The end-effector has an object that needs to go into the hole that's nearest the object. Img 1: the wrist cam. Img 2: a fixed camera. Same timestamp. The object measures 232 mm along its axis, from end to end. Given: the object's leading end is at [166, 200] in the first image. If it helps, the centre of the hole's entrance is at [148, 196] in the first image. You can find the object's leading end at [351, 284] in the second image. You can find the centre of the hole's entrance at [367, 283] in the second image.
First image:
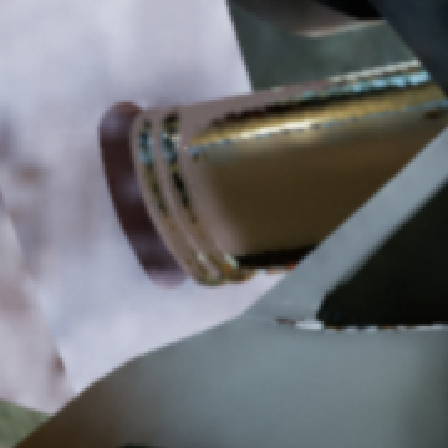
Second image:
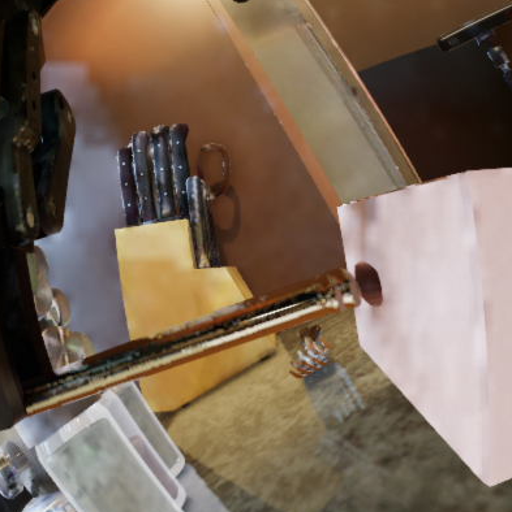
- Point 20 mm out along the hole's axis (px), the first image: [275, 201]
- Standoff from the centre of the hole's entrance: 3.4 mm
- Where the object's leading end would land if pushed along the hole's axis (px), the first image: [146, 199]
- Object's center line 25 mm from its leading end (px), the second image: [240, 322]
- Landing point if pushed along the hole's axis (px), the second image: [366, 281]
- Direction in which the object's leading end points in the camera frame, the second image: [0.91, -0.32, 0.25]
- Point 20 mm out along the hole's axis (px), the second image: [276, 301]

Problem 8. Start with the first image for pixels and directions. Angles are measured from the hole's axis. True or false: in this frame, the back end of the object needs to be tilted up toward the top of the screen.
False

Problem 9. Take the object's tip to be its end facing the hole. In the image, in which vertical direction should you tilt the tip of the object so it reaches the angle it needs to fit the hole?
Up

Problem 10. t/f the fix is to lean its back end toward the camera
true
